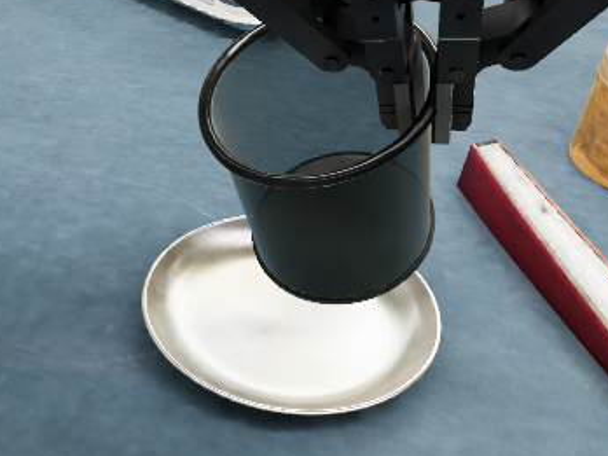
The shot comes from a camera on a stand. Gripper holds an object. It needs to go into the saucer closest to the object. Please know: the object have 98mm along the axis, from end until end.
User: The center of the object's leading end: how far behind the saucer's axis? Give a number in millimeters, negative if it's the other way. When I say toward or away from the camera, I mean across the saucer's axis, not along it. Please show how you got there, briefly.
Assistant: Leading end at [341, 227], saucer at [288, 300]
Gap along the axis ≈ 28.6 mm
Pushed straight in, it lands at [331, 273]
Its miss has a component of 33.8 px away from the viewer
Scale that way ≈ 1.31 px/mm
Offset = 33.8 / 1.31 = 25.8 mm
Answer: 25.8
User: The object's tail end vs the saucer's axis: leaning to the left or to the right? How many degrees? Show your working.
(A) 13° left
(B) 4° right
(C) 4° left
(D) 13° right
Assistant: Leading end at [341, 227]
50 mm back along its center line: [327, 161]
If it were straight, that would be at [360, 133]
The difference has a component of 27.6 px to the left
At about 2.38 px/mm, that's 27.6 / 2.38 = 11.6 mm
Its tail end leans asin(11.6 / 50) = 13° that way, so its leading end points to the right
Answer: A
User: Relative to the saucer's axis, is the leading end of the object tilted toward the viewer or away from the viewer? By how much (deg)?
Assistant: 22° away
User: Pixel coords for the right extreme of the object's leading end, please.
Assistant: [435, 230]
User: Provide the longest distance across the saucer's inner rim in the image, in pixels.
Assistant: 290
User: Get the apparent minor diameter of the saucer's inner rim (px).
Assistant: 187
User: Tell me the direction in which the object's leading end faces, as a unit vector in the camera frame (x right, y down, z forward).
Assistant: [0.30, 0.50, 0.81]
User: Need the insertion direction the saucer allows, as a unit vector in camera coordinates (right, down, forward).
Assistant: [-0.02, 0.76, 0.65]
